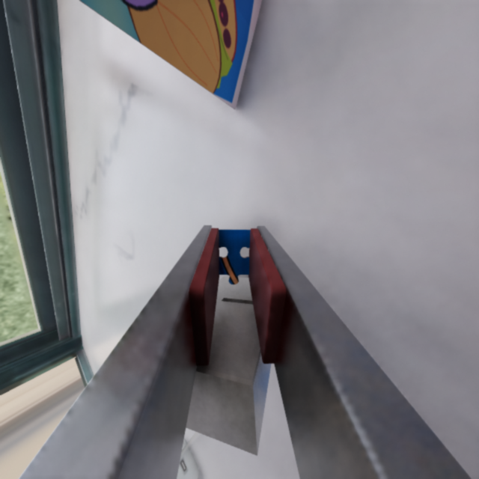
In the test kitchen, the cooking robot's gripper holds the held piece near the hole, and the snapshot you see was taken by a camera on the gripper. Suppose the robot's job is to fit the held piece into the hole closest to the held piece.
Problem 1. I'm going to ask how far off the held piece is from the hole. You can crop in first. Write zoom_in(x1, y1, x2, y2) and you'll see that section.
zoom_in(180, 210, 310, 340)
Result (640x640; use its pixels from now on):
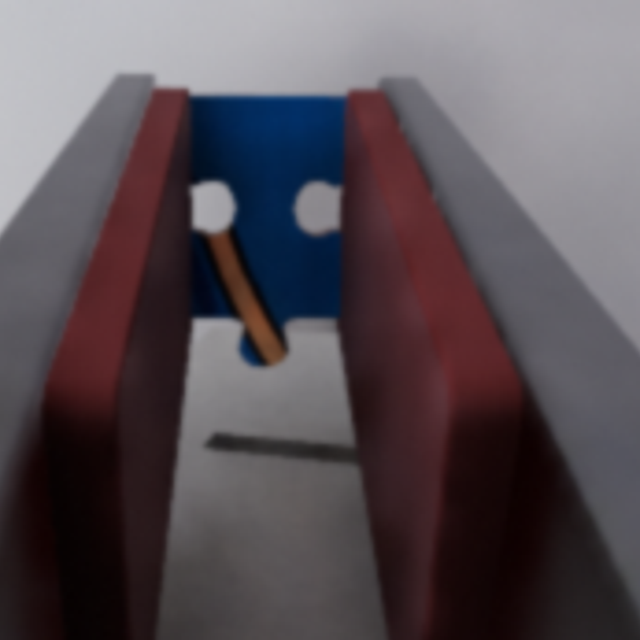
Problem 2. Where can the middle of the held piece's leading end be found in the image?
[263, 363]
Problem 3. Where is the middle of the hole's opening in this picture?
[290, 448]
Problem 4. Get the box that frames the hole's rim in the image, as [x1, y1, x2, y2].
[201, 432, 382, 466]
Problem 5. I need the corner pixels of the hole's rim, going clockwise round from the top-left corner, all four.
[214, 432], [382, 449], [374, 466], [201, 448]
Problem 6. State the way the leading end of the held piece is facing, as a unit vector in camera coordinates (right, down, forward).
[-0.01, 0.99, 0.12]
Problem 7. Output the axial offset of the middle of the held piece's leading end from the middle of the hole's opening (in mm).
7.3
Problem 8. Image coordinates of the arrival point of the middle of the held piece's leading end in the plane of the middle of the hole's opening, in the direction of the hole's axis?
[268, 438]
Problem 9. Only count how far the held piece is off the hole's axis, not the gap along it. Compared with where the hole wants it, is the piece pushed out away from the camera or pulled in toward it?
Pushed out
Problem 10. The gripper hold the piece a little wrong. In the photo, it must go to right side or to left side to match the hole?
Right side
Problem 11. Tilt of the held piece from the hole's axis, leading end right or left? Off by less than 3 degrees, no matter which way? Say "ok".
Left
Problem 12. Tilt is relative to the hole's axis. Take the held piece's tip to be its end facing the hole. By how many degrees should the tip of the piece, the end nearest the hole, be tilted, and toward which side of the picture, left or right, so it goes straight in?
4° to the right
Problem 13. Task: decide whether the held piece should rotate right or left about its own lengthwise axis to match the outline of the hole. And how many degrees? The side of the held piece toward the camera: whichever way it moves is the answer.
21 degrees left
